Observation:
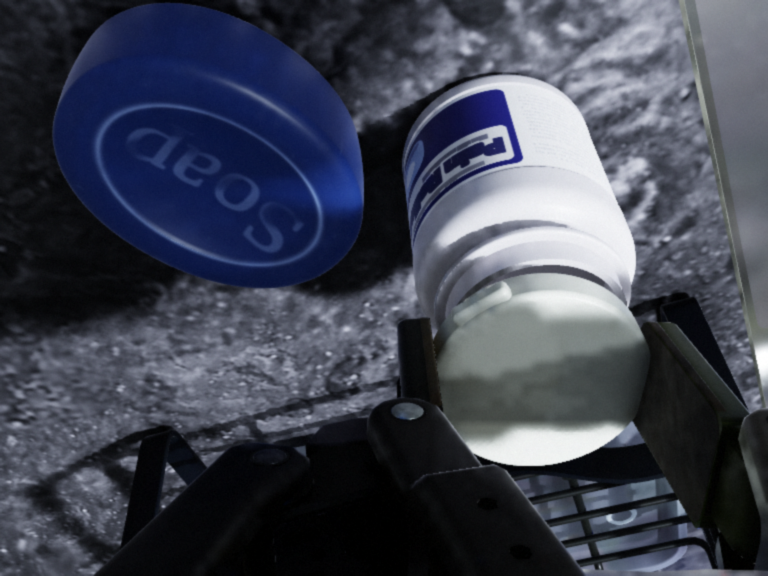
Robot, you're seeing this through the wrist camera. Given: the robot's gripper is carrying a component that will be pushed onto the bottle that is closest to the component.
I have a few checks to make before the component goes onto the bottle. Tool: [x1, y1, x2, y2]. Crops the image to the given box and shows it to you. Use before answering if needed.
[320, 170, 660, 510]
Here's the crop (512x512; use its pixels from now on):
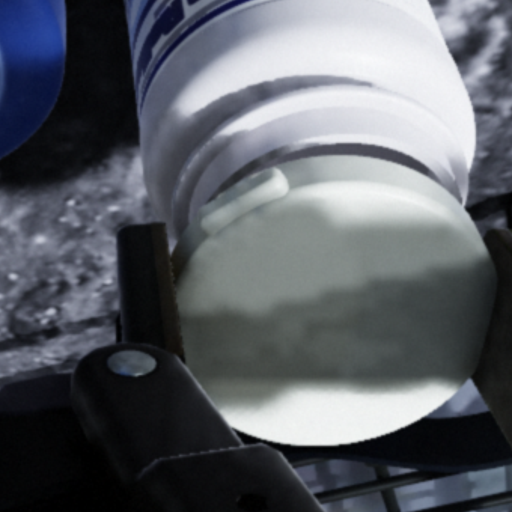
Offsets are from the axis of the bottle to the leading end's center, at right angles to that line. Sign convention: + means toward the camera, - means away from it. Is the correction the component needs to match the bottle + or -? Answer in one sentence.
The correction is +.
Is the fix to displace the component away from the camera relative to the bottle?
No
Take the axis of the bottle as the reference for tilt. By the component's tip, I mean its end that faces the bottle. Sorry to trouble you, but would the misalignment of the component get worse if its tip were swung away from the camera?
Yes
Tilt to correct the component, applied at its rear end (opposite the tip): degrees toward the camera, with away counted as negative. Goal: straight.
-10°
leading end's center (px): (322, 290)
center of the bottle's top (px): (327, 236)
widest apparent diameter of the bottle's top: 277 px
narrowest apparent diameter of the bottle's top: 185 px
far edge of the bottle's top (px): (348, 321)
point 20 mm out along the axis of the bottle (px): (356, 349)
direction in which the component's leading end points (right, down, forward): [-0.01, -0.54, 0.84]
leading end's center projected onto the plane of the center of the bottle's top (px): (313, 251)
